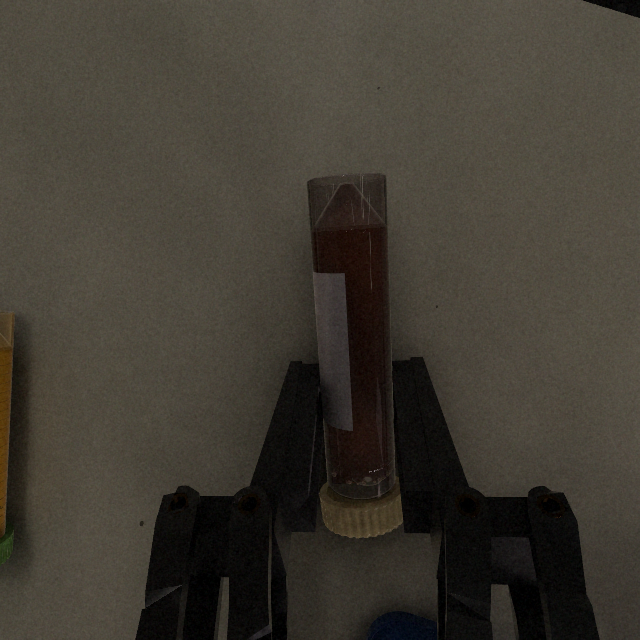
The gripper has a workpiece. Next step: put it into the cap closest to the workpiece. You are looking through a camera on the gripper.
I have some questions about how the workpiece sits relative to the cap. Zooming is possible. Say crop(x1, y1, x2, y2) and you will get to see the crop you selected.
crop(190, 240, 500, 550)
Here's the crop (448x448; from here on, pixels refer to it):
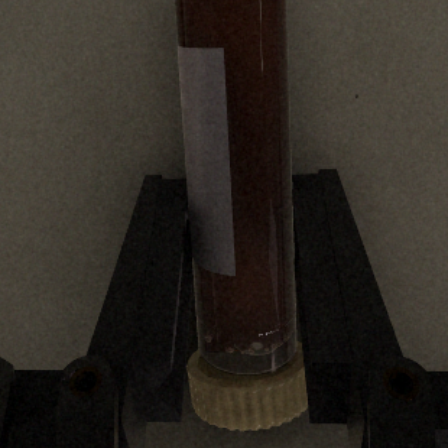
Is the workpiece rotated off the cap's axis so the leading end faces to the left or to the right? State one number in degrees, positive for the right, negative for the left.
-4
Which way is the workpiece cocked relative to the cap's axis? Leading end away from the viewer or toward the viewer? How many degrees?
12° away
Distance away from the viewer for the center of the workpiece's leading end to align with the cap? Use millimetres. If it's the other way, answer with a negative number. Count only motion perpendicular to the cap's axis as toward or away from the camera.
0.0
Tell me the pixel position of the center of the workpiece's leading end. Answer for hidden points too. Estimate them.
(247, 344)
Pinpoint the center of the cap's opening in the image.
(247, 357)
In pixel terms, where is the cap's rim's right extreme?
(297, 352)
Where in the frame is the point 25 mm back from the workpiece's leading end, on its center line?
(243, 262)
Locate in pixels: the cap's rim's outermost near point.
(250, 381)
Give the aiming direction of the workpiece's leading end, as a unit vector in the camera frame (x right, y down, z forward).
[0.07, 0.97, 0.23]
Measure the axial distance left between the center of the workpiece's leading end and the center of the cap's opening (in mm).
3.8
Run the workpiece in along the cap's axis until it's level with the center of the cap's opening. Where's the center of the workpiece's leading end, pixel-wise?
(249, 357)
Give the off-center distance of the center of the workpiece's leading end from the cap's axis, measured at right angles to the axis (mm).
0.5
